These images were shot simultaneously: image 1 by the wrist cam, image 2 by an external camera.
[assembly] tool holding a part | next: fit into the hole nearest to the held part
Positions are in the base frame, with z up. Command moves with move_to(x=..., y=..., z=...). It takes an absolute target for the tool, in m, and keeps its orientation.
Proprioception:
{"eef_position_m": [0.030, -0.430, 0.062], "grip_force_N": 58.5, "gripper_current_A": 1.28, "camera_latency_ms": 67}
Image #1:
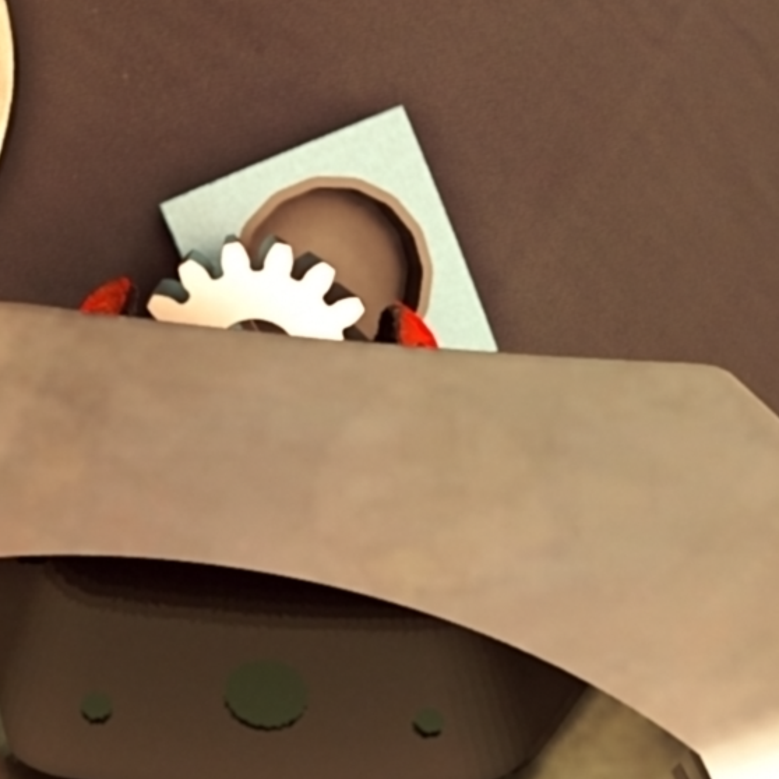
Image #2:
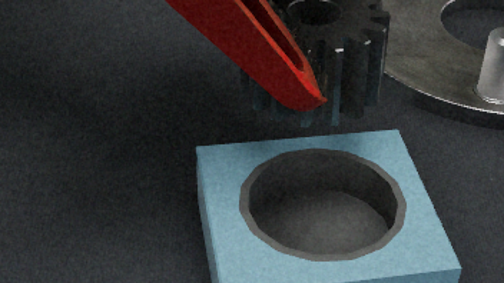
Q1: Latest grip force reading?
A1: 58.5 N

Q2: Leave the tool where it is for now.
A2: move_to(x=0.030, y=-0.430, z=0.062)

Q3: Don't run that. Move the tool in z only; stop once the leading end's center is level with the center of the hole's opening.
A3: move_to(x=0.030, y=-0.430, z=0.037)
